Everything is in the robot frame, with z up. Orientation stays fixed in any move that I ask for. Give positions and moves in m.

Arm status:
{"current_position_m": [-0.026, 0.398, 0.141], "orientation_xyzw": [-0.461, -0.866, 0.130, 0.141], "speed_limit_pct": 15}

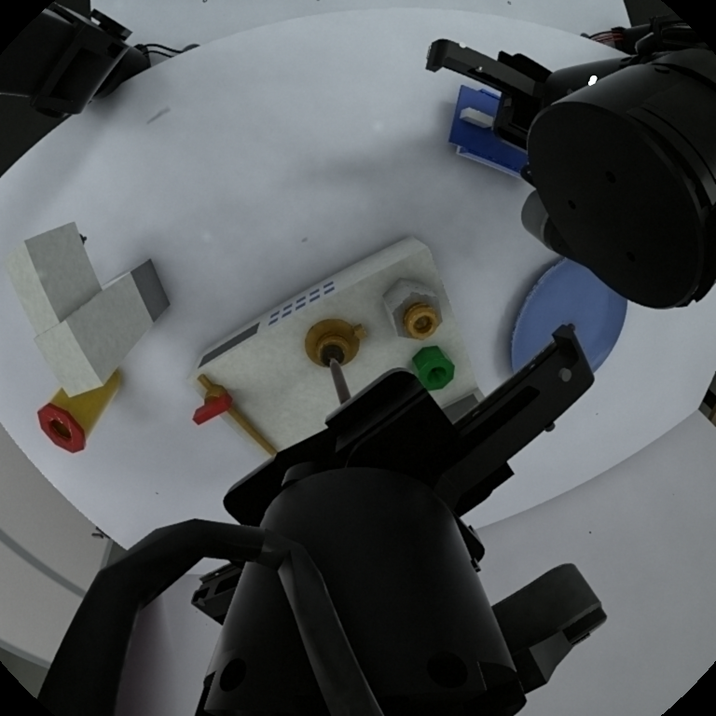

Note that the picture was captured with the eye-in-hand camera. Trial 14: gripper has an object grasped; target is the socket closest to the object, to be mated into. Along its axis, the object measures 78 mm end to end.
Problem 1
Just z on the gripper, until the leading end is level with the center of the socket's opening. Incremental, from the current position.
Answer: [0.000, 0.000, -0.002]
